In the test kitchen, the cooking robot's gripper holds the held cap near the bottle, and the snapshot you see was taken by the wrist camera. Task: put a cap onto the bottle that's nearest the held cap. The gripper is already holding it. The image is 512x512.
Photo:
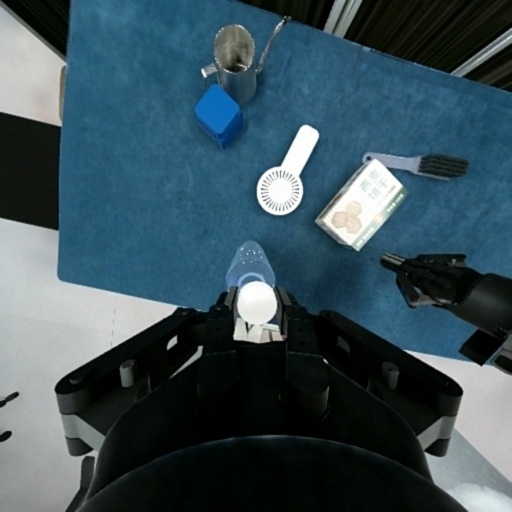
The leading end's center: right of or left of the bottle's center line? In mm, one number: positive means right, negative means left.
4.0
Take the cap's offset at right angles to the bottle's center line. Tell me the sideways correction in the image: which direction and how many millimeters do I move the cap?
Left, 4.0 mm
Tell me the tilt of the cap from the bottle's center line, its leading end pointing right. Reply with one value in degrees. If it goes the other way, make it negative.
0.2
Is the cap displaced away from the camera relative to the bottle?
No
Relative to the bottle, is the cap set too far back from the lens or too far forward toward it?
Too far forward toward the lens, 4.5 mm.
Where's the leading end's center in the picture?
(256, 299)
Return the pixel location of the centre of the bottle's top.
(251, 287)
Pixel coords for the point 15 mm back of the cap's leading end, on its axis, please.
(257, 306)
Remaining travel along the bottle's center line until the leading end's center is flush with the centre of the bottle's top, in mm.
Can't tell exactly from this far: about 27 to 48 mm. A closer look would settle it.
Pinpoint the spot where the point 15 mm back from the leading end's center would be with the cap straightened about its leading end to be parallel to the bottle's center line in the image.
(257, 308)
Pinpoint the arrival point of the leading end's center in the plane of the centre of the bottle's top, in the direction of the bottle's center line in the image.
(255, 282)
